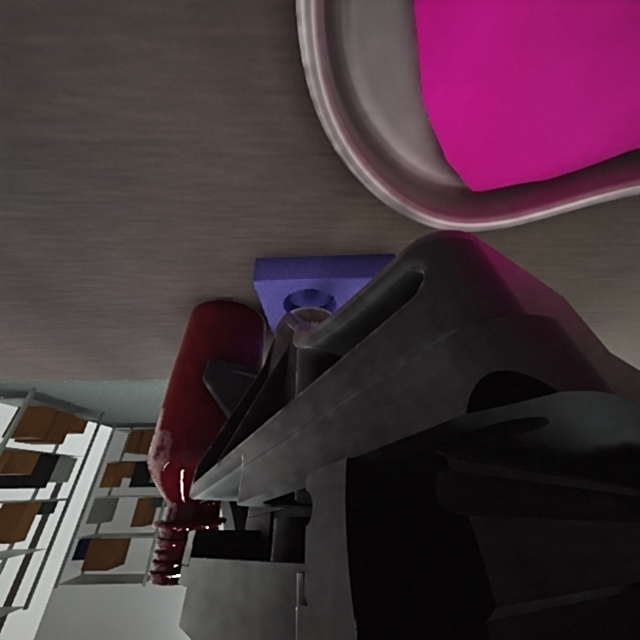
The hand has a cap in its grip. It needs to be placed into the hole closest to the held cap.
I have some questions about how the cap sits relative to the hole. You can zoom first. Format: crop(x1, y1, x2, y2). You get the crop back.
crop(270, 260, 370, 360)
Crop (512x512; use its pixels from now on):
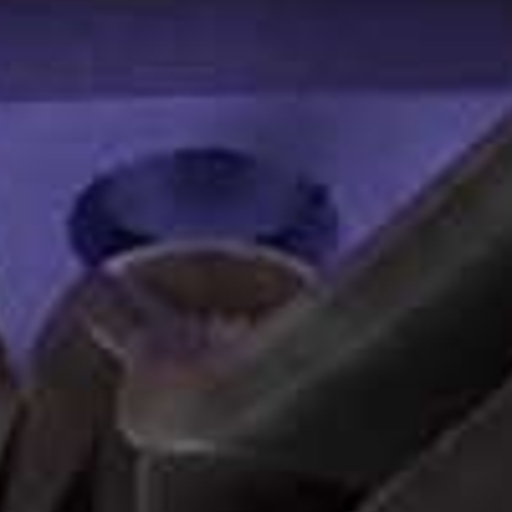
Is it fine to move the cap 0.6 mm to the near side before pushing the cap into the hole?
Not yet. That move goes the wrong way. Tilt the cap's tail end 8° to the far side, pivoting on its leading end. Shift the cap 0.6 mm to the far side. Then slide it straight in.
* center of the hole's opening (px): (204, 234)
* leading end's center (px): (203, 331)
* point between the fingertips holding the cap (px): (204, 342)
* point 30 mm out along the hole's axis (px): (202, 478)
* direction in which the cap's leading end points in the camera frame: [-0.04, -0.77, 0.64]
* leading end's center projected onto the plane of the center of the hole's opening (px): (204, 231)
